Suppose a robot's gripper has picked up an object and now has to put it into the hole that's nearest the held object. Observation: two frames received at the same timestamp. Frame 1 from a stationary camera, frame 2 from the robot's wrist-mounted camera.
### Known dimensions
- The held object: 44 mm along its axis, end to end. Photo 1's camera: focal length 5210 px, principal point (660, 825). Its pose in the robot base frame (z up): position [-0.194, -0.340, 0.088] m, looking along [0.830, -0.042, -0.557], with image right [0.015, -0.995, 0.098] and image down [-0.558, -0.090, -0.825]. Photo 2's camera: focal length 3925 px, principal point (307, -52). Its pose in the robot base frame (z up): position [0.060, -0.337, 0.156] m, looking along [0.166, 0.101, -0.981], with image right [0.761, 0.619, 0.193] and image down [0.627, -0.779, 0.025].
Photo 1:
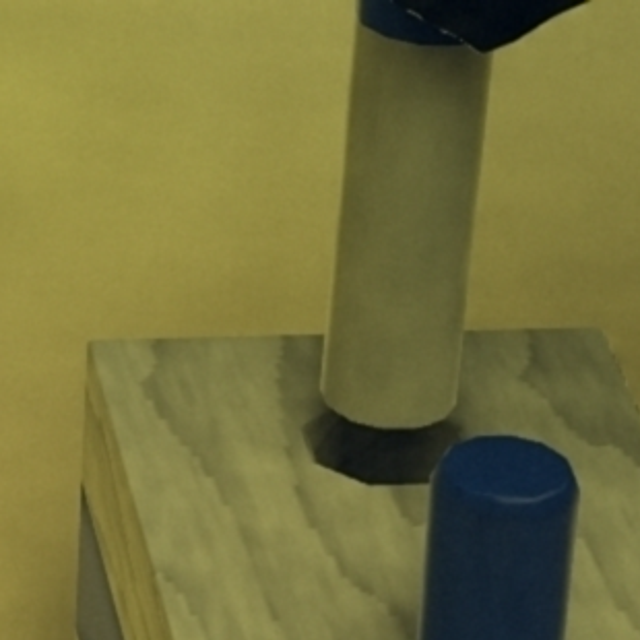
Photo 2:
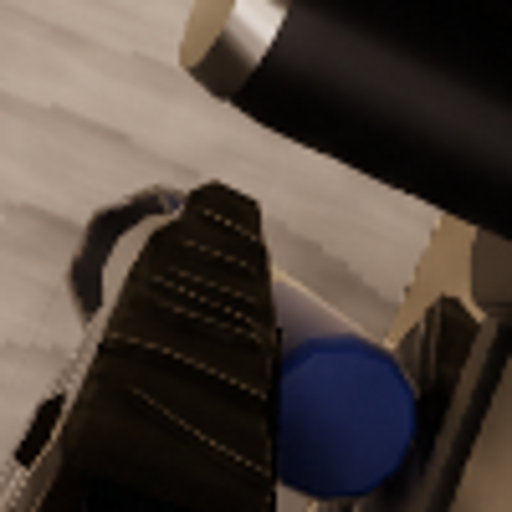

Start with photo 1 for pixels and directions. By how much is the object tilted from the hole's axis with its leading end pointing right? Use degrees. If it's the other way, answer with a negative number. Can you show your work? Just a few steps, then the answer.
Leading end at (387, 400)
20 mm back along its center line: (415, 120)
If it were straight, that would be at (408, 128)
The difference has a component of 5.8 px right
At about 15.65 px/mm, that's 5.8 / 15.65 = 0.4 mm
Its back end leans asin(0.4 / 20) = 1° that way, so its leading end points left
Answer: -1
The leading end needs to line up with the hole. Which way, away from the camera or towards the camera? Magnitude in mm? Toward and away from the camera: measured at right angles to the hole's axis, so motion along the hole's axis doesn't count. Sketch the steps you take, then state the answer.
Leading end at (387, 400), hole at (388, 441)
Gap along the axis ≈ 2.9 mm
Pushed straight in, it lands at (384, 438)
Its miss has a component of 2.6 px away from the camera
Scale that way ≈ 7.54 px/mm
Offset = 2.6 / 7.54 = 0.3 mm
Answer: towards, 0.3 mm
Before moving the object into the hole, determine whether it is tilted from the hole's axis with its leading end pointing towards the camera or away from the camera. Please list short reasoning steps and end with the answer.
Leading end at (387, 400)
20 mm back along its center line: (415, 120)
If it were straight, that would be at (408, 128)
The difference has a component of 8.6 px away from the camera
At about 7.03 px/mm, that's 8.6 / 7.03 = 1.2 mm
Its back end leans asin(1.2 / 20) = 3° that way, so its leading end points towards the camera
Answer: towards
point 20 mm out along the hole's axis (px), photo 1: (409, 171)
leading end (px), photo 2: (172, 283)
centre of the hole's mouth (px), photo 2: (157, 278)
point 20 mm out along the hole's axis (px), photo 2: (211, 315)
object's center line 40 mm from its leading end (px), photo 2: (322, 406)
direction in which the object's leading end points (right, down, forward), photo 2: [-0.23, -0.08, 0.97]
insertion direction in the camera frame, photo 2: [-0.19, -0.03, 0.98]
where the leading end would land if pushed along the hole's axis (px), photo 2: (164, 278)
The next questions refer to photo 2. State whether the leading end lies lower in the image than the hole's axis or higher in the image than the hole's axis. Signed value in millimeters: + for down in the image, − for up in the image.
0.0
